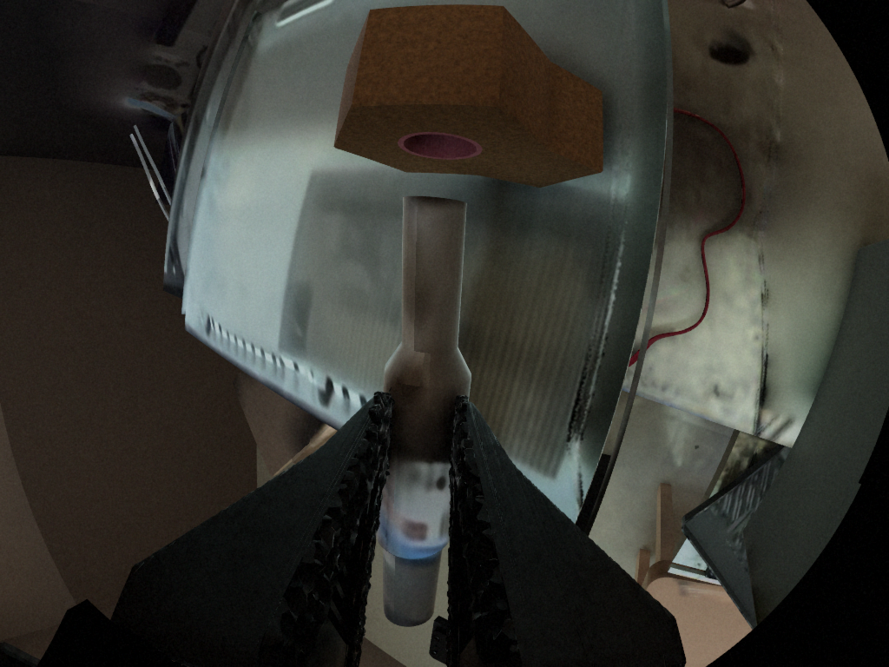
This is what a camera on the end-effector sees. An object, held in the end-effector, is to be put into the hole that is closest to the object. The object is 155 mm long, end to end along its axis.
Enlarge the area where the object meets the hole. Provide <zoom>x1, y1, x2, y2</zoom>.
<zoom>280, 80, 690, 490</zoom>
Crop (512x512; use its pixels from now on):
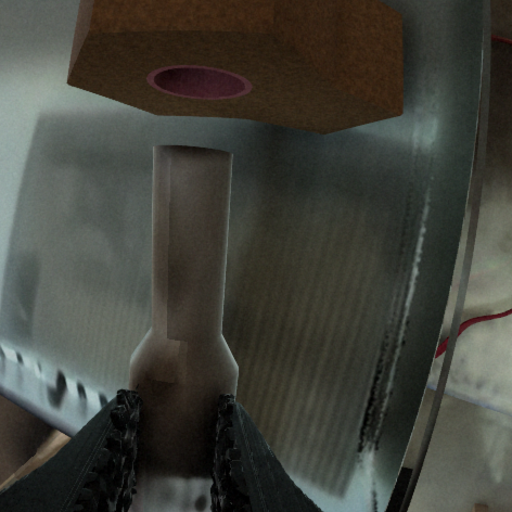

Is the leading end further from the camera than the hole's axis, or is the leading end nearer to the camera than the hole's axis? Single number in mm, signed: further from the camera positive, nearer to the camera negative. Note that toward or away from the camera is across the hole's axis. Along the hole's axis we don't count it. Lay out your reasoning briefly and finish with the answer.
Leading end at (193, 148), hole at (199, 83)
Gap along the axis ≈ 15.5 mm
Pushed straight in, it lands at (199, 80)
Its miss has a component of 3.0 px nearer to the camera
Scale that way ≈ 1.54 px/mm
Offset = 3.0 / 1.54 = 1.9 mm
So: -1.9

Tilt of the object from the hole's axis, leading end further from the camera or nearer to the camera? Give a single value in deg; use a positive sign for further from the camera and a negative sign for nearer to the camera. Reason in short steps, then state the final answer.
If it were straight, the object would be seen about 78° from end-on
It's seen about 83° from end-on
Its back end leans 83 - 78 = 5° further from the camera, so its leading end points nearer to the camera
So: -5

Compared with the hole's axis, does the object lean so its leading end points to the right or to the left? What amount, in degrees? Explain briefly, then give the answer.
Leading end at (193, 148)
50 mm back along its center line: (174, 376)
If it were straight, that would be at (174, 382)
The difference has a component of 0.6 px to the left
At about 4.54 px/mm, that's 0.6 / 4.54 = 0.1 mm
Its back end leans asin(0.1 / 50) = 0° that way
So: 0°
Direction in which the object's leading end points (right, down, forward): [0.09, -0.97, -0.22]
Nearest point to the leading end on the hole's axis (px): (193, 150)
